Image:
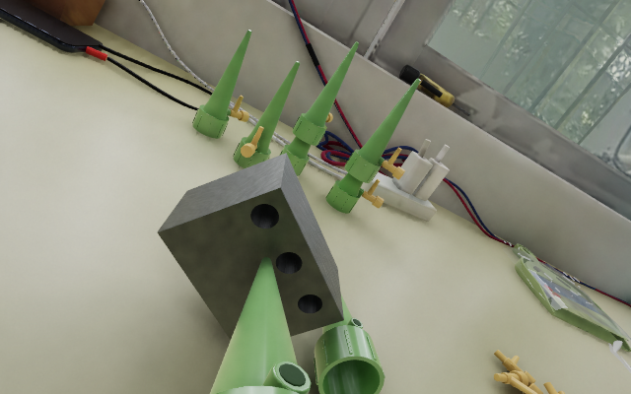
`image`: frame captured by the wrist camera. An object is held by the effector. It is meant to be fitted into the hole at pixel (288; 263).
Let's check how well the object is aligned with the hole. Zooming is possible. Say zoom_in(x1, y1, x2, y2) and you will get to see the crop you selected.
zoom_in(170, 200, 310, 340)
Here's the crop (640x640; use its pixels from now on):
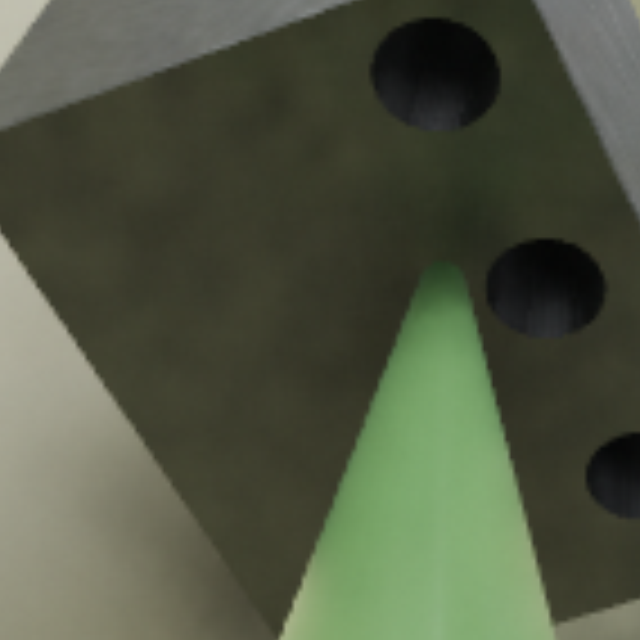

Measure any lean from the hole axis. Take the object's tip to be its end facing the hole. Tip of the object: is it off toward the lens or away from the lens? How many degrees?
Away from the lens, 14°

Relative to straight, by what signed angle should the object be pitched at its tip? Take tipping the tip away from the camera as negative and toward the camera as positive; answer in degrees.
+14°

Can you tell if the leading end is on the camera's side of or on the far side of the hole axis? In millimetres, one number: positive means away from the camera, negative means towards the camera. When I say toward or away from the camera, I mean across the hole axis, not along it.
-1.5

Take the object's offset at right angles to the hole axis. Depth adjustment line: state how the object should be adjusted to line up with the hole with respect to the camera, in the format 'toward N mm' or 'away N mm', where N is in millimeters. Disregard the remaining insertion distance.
away 1.5 mm

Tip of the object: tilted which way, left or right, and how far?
3° to the left

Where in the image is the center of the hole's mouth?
(545, 289)

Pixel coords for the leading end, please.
(442, 278)

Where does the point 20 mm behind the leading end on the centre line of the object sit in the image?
(435, 386)

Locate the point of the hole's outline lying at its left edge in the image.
(485, 282)

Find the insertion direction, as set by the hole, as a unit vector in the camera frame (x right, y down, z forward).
[-0.02, -0.43, 0.90]

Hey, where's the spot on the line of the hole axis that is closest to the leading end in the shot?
(544, 305)

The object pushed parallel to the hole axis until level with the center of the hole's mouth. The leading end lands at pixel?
(445, 263)
